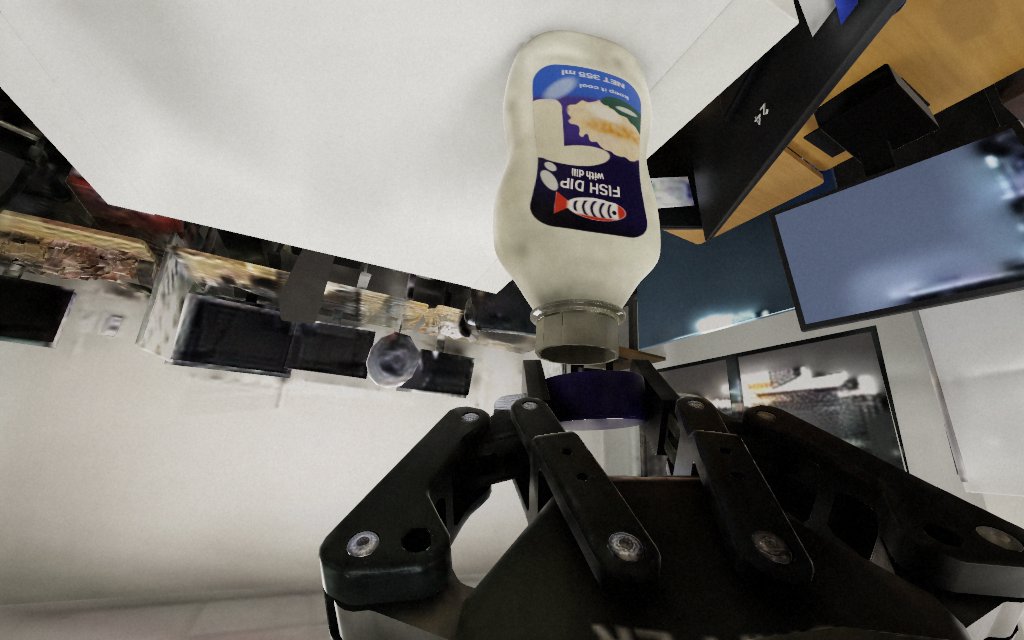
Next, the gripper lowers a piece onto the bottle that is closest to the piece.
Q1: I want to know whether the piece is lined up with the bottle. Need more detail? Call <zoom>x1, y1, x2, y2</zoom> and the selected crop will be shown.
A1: <zoom>480, 260, 670, 450</zoom>
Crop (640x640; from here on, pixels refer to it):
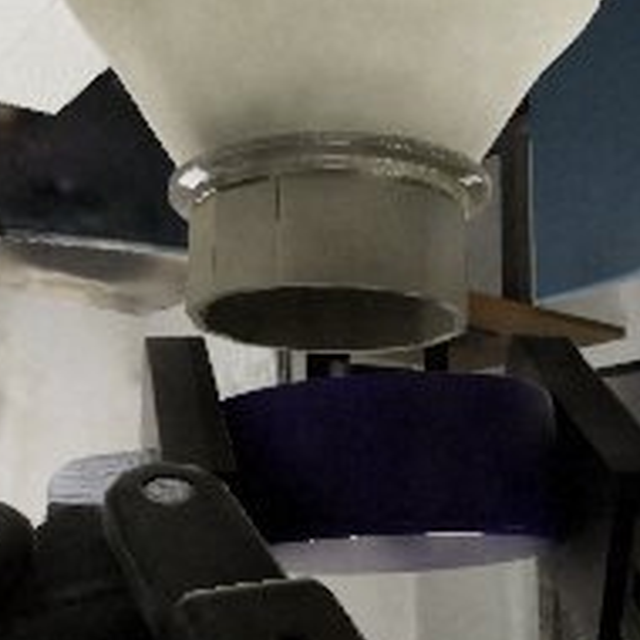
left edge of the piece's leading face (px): (196, 417)
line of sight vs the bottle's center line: 75.6°
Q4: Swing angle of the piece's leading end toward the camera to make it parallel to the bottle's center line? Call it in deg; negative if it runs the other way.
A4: 1.5
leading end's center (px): (370, 409)
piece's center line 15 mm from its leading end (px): (381, 539)
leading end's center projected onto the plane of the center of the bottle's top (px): (370, 310)
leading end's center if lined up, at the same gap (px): (325, 417)
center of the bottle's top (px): (326, 322)
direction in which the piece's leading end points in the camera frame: [-0.01, -0.93, 0.36]
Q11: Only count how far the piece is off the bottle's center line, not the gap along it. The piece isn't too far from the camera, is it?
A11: No, it isn't.
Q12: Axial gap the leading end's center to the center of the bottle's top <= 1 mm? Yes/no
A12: no
